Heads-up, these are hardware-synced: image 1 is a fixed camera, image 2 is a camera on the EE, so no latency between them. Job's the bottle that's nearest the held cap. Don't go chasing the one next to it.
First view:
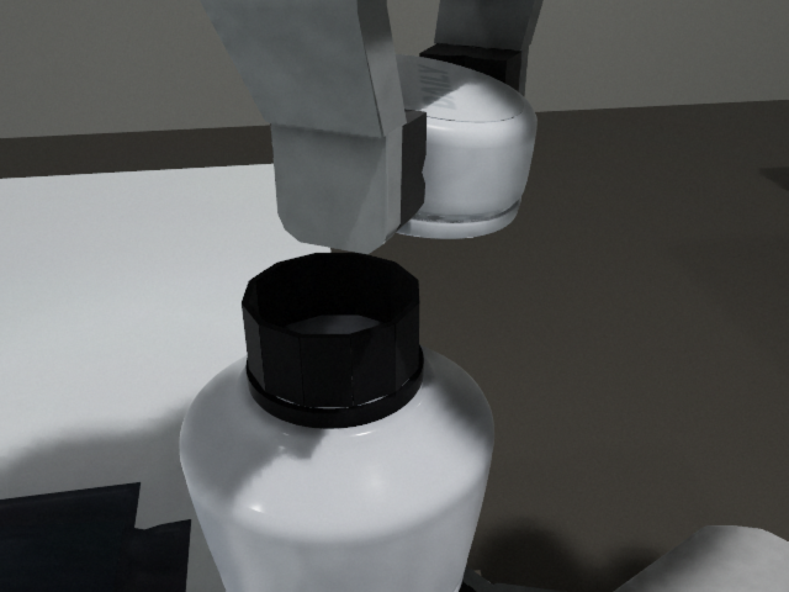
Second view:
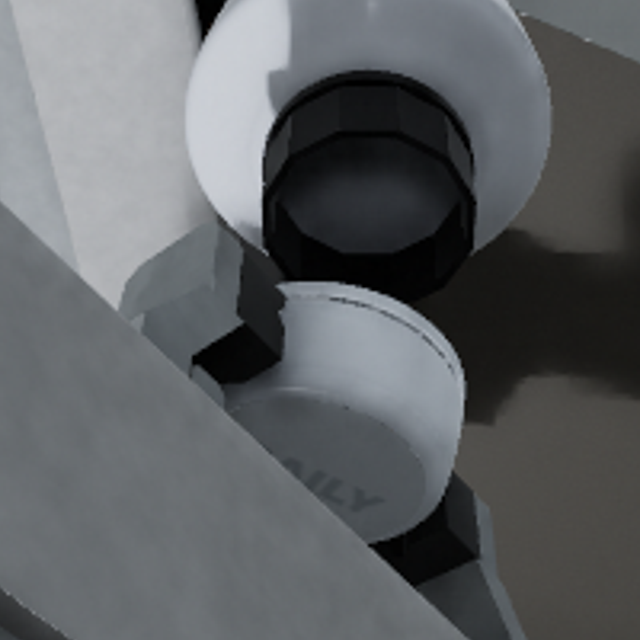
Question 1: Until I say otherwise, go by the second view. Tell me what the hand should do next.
Tilt the held cap's back end 8 degrees to the right and 8 degrees nearer to the camera, pivoting on its leading end. Shift the held cap 5 mm to the right and 14 mm nearer to the camera. Then slide it straight on.
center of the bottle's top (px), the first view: (332, 290)
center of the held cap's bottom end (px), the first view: (409, 185)
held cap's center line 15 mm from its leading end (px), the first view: (426, 106)
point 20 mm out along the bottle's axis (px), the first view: (327, 193)
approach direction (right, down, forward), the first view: [0.01, 0.87, 0.49]
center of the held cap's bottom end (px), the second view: (332, 377)
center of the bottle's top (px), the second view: (368, 224)
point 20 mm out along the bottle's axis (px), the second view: (369, 299)
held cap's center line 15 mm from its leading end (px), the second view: (316, 454)
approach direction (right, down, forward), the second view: [0.08, -0.65, 0.75]
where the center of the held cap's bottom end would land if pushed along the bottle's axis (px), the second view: (335, 297)
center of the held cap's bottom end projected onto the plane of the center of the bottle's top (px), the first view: (409, 284)
